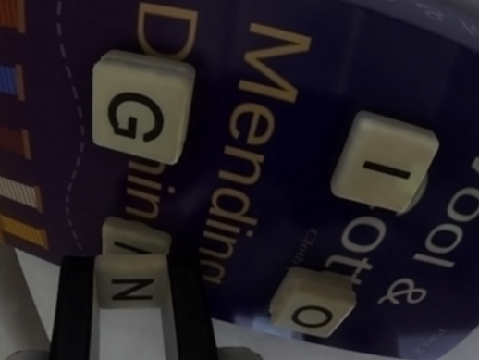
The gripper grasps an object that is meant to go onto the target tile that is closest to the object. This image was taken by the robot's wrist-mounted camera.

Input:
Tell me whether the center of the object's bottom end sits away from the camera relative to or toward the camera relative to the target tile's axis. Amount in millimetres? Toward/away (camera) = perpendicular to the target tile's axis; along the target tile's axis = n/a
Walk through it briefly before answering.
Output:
Leading end at x=131, y=278, target tile at x=132, y=257
Gap along the axis ≈ 6.2 mm
Pushed straight on, it lands at x=139, y=262
Its miss has a component of 1.5 px away from the camera
Scale that way ≈ 2.06 px/mm
Offset = 1.5 / 2.06 = 0.7 mm
=> away, 0.7 mm

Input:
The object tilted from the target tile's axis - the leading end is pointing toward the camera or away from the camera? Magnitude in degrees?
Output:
away, 11°

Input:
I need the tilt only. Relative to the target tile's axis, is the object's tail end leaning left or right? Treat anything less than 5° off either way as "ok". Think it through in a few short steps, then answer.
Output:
Leading end at x=131, y=278
10 mm back along its center line: x=132, y=306
If it were straight, that would be at x=118, y=306
The difference has a component of 13.0 px right
At about 3.84 px/mm, that's 13.0 / 3.84 = 3.4 mm
Its tail end leans asin(3.4 / 10) = 20° that way, so its leading end points left
=> right

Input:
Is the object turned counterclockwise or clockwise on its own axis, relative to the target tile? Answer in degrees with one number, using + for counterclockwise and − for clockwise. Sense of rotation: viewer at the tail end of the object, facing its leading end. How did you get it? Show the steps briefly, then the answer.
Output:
Across its leading end, its midline runs from x=96, y=278 to x=166, y=277
Matched to the target tile, that would run from x=96, y=276 to x=165, y=278
So it's rolled about 3° counterclockwise
=> 3

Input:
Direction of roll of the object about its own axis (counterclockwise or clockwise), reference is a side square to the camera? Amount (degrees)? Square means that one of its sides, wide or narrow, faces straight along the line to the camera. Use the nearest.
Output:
clockwise, 2°
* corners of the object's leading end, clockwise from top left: x=94, y=254, x=168, y=253, x=163, y=298, x=98, y=299
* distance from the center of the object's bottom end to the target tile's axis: 2.6 mm
